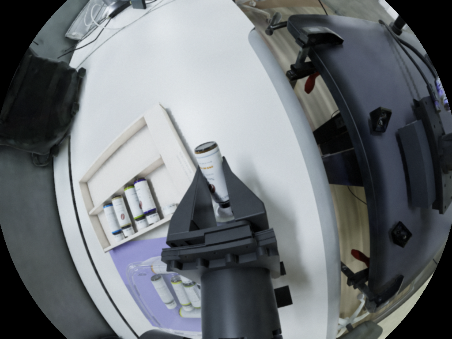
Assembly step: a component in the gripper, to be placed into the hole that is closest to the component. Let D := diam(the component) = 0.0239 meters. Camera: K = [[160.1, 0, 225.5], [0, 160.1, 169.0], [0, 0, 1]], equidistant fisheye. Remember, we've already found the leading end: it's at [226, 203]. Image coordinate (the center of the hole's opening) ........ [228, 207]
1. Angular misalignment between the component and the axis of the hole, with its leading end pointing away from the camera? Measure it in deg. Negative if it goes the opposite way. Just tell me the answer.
3.0

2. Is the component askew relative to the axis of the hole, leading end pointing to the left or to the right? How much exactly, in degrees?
left, 6.0 degrees

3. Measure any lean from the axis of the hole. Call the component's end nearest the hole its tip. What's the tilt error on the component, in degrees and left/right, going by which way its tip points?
6.0° left

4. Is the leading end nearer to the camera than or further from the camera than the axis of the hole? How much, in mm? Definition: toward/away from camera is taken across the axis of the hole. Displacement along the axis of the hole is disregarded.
nearer, 4.7 mm

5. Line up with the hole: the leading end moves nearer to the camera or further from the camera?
further

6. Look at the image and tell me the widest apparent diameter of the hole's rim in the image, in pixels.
25 px

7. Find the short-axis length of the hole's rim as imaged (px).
14 px

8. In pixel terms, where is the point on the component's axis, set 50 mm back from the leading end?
[211, 164]

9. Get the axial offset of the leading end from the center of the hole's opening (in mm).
10.1 mm

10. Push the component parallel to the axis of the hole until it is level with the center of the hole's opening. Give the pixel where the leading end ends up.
[229, 209]

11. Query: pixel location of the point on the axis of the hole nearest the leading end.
[225, 201]
